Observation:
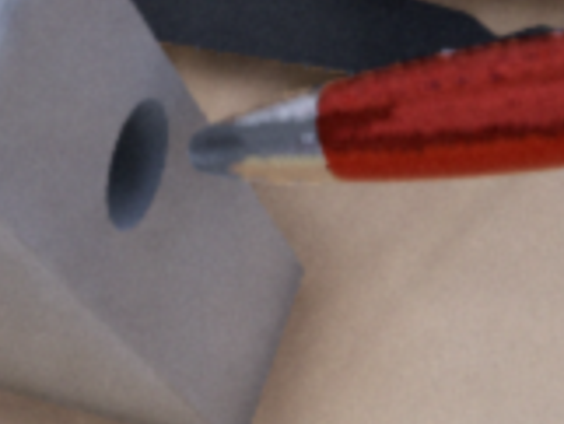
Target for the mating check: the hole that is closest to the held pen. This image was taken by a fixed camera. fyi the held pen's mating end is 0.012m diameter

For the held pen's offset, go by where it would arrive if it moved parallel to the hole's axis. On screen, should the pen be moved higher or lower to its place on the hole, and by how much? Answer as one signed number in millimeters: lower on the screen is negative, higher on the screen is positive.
-2.4 mm
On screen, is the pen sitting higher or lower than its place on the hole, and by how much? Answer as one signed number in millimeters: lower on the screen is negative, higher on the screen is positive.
+2.4 mm
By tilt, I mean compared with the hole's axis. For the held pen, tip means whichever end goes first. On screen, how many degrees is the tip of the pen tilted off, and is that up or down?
20°, down
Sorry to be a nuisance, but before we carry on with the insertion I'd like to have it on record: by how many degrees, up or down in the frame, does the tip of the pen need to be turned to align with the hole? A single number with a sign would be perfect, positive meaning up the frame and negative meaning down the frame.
+20°
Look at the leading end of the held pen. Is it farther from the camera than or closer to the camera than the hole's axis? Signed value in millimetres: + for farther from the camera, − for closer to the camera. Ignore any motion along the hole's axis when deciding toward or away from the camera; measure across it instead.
+5.8
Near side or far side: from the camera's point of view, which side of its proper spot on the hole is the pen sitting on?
Far side
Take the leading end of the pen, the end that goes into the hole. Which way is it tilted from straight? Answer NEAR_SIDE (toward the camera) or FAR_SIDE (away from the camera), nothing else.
FAR_SIDE
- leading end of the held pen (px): (195, 153)
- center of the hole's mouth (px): (138, 164)
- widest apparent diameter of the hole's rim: 137 px
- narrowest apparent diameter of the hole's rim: 53 px
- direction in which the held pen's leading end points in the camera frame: [-0.96, 0.13, 0.24]
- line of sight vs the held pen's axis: 64°
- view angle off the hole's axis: 68°
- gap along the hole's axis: 3.0 mm
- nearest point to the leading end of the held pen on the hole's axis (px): (167, 171)
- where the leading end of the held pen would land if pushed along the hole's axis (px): (166, 146)
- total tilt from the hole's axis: 21°
